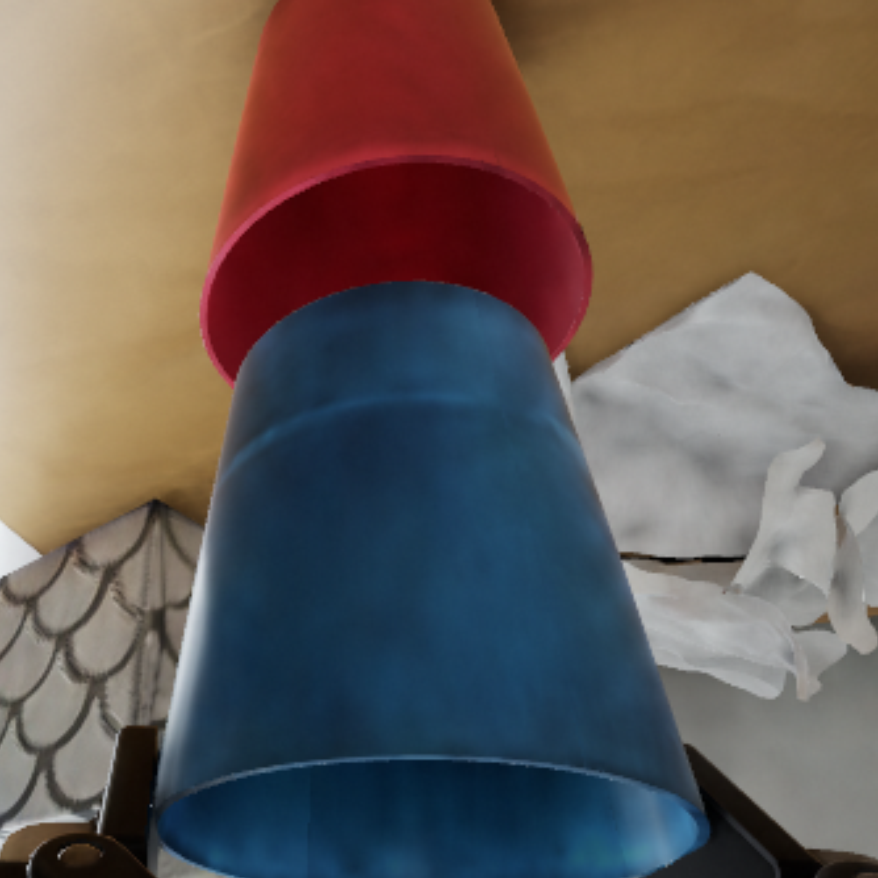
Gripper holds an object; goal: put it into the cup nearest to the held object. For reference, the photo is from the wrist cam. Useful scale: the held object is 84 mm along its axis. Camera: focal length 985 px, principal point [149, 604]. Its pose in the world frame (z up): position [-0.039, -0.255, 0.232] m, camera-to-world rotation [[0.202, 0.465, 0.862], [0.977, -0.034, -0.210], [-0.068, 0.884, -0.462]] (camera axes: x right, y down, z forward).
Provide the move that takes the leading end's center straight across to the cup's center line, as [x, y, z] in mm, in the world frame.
[7.9, 1.4, 0.0]

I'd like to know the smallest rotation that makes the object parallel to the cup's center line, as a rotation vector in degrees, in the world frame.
[0, 0, 0]

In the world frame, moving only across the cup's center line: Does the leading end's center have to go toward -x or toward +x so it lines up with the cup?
+x

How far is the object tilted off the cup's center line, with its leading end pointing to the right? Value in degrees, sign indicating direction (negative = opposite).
0.0

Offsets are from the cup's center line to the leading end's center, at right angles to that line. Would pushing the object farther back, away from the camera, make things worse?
No

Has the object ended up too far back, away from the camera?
No
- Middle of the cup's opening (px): [388, 318]
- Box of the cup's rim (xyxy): [207, 162, 584, 430]
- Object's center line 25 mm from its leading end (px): [393, 507]
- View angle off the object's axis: 50.3°
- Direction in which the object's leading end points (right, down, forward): [0.07, -0.88, 0.47]
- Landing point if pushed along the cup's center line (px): [381, 290]
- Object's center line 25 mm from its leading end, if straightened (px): [393, 507]
